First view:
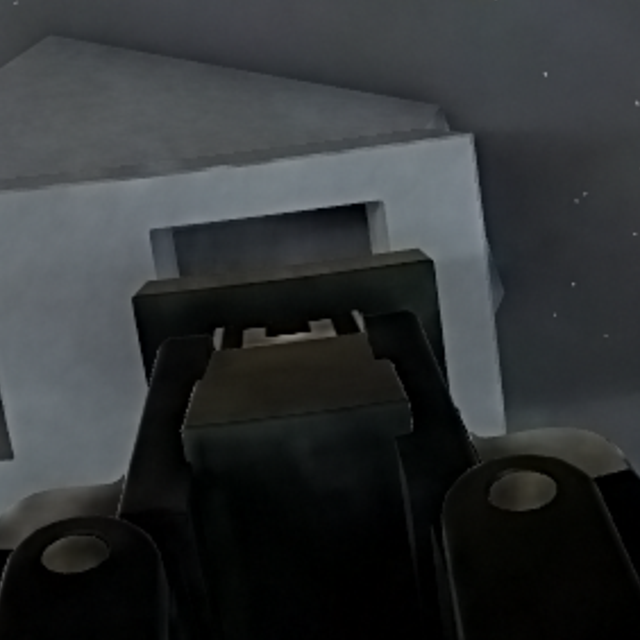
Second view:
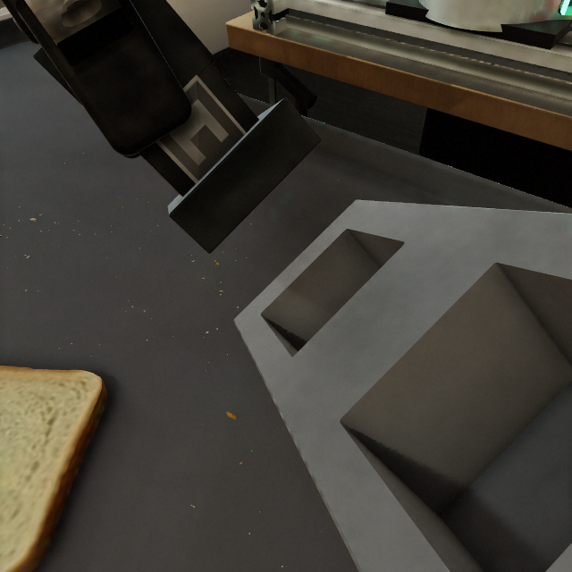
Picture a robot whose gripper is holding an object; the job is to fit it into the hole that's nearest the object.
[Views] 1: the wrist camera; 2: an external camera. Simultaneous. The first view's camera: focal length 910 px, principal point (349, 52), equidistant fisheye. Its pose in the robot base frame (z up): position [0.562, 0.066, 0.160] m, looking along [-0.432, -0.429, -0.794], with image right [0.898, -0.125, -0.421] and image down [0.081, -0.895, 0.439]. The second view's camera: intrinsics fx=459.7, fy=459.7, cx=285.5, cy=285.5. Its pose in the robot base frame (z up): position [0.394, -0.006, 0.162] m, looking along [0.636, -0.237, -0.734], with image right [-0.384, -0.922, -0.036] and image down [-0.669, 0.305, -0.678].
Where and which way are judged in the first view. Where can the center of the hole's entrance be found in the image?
(282, 328)
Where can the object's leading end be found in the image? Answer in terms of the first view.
(301, 394)
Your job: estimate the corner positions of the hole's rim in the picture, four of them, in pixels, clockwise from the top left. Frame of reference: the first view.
(149, 228), (385, 199), (412, 417), (184, 447)
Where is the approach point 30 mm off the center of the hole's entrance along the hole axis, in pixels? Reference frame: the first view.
(287, 372)
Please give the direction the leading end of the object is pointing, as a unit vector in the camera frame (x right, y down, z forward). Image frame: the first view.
[-0.08, 0.09, 0.99]
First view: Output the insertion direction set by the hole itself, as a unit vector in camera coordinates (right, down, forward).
[-0.09, 0.07, 0.99]
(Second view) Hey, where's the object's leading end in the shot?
(252, 194)
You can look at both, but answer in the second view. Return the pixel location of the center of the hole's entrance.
(323, 283)
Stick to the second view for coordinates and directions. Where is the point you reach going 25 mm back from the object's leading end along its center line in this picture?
(190, 129)
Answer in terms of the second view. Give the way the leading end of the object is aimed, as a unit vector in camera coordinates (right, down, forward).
[0.67, 0.67, 0.33]
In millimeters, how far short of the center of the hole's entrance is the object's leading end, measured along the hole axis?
35.1 mm
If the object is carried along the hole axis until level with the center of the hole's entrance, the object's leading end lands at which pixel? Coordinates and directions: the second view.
(327, 276)
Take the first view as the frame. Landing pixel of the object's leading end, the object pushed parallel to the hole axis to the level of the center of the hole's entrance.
(293, 339)
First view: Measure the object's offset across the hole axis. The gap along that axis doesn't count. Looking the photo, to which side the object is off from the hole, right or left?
Right
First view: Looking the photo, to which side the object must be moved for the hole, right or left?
Left
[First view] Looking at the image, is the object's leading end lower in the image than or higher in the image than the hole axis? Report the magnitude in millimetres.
2.2 mm lower
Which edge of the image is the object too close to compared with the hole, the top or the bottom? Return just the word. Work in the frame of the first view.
bottom
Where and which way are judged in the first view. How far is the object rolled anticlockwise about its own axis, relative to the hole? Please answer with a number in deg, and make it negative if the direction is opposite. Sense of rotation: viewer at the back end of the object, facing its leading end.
0
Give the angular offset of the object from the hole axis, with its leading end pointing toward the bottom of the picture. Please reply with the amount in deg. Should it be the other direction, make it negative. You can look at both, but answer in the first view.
1
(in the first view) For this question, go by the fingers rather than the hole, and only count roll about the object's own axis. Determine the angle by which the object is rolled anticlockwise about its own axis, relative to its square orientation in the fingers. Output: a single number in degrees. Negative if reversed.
0
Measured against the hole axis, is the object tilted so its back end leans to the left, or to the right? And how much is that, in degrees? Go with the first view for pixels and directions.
1° left
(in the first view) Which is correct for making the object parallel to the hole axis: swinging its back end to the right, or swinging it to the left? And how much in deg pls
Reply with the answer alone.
1° right
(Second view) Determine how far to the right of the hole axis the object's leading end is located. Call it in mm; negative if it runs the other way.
2.2
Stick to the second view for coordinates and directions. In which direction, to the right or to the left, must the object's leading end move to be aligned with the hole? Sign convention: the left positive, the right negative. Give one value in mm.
2.2
